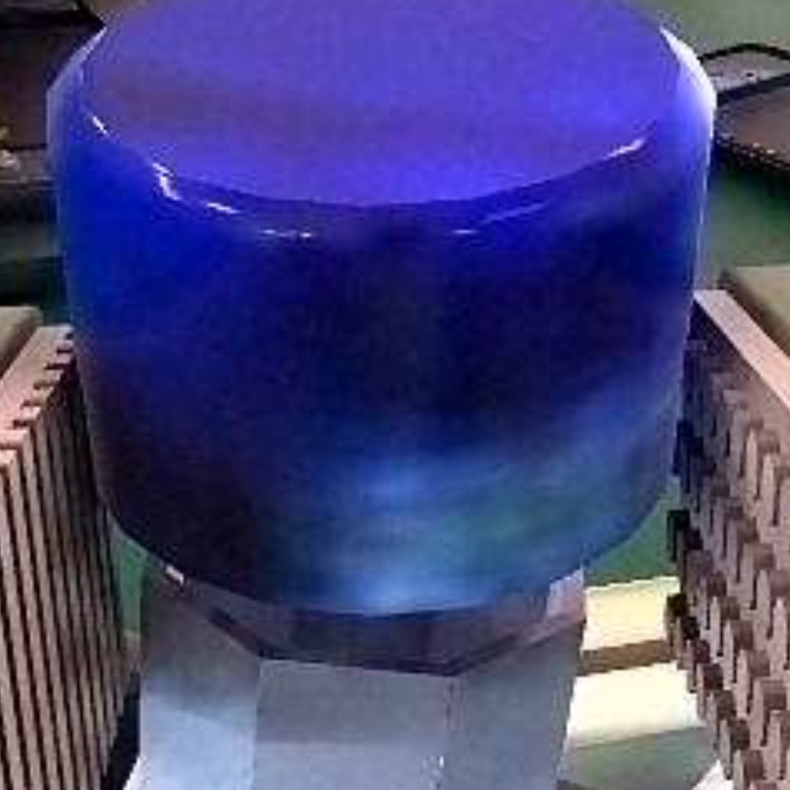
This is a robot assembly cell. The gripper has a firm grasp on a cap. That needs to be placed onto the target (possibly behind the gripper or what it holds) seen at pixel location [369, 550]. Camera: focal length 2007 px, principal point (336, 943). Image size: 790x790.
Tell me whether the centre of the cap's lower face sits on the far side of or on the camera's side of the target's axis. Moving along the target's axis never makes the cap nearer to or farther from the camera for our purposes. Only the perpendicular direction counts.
Camera's side
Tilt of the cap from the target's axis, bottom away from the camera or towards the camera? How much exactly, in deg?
6° away
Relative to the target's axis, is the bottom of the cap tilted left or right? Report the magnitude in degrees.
5° right
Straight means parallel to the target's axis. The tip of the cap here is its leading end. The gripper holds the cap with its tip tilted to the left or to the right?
The tip is tilted to the right.
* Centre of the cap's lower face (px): (380, 435)
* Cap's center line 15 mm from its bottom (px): (379, 190)
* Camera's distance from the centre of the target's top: 12.7 cm
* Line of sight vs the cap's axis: 58°
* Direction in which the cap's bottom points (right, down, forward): [0.02, 0.69, 0.73]
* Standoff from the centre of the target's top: 9 mm
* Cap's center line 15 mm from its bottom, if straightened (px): (406, 178)
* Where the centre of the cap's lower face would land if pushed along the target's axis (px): (367, 568)
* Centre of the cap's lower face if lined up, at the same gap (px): (382, 418)
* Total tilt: 8°
